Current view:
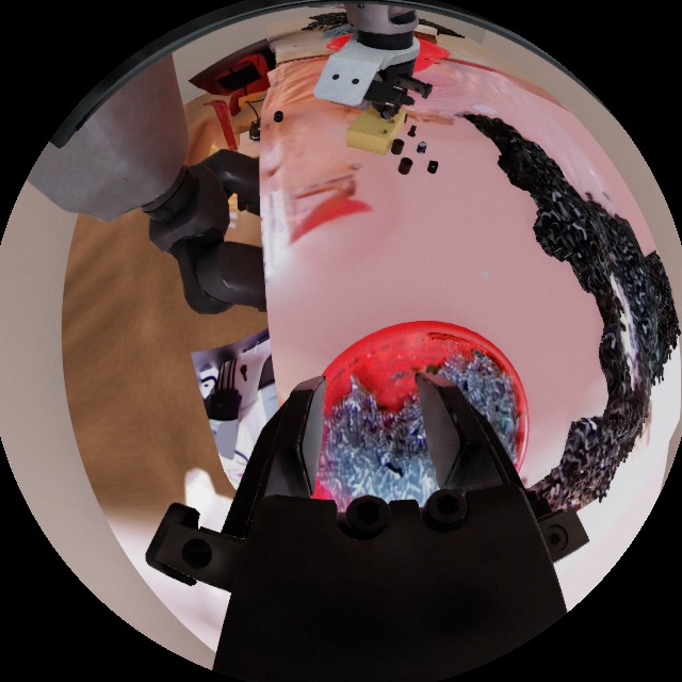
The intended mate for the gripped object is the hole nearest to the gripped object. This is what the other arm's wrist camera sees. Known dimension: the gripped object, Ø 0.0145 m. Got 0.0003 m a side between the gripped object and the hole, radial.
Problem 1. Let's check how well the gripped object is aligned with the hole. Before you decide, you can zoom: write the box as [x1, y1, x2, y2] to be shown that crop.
[340, 60, 450, 170]
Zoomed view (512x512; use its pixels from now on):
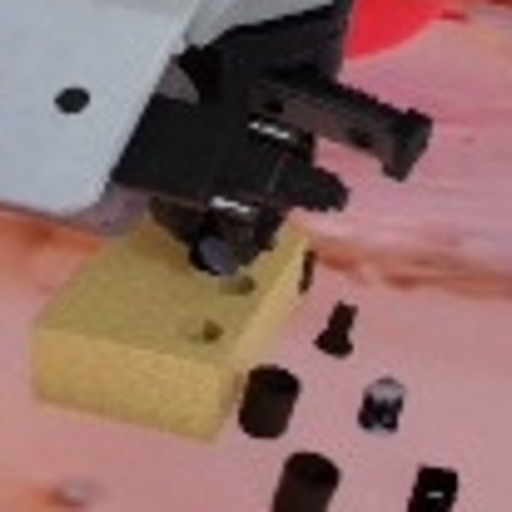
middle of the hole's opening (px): (229, 282)
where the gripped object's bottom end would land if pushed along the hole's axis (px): (210, 286)
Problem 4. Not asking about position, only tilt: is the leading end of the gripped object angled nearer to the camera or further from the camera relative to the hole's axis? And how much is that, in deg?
Hard to tell from this view: somewhere between 27° nearer and 4° further. A closer look or another angle would help.
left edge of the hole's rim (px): (202, 279)
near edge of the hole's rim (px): (228, 295)
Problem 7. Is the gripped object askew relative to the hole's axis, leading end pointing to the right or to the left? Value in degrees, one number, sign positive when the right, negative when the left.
-8
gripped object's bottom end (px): (211, 269)
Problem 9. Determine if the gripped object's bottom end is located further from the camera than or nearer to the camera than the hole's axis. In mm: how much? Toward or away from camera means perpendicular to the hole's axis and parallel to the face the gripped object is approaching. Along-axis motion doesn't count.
Unclear from this view: probably between 12.0 mm nearer and 1.0 mm further. A closer look or another angle would help.
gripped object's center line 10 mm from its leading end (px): (219, 242)
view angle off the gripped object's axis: 66°
